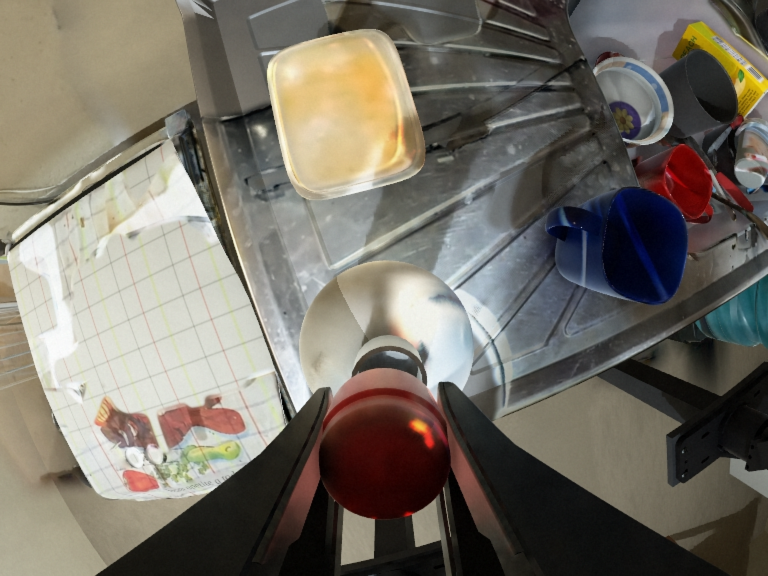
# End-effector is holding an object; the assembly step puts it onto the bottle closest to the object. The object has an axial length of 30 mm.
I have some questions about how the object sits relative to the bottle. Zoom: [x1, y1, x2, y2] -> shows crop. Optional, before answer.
[250, 290, 490, 530]
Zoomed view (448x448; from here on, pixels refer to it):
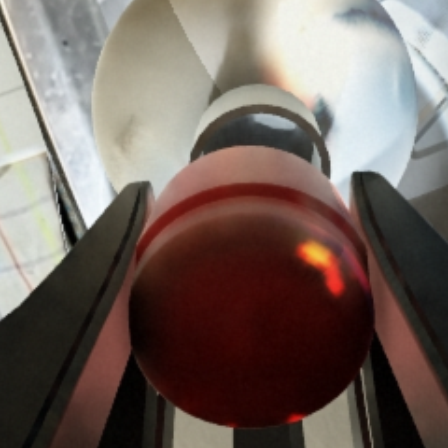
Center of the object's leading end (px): [250, 240]
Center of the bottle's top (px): [259, 173]
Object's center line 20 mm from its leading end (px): [251, 297]
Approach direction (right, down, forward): [-0.01, -0.07, 1.00]
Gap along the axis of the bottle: 15.0 mm
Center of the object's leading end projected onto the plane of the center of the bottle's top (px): [249, 204]

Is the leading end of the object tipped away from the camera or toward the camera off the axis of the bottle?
Away

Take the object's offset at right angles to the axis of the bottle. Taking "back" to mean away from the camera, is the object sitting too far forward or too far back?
too far back

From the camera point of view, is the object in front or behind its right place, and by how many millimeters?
Behind, 5.1 mm
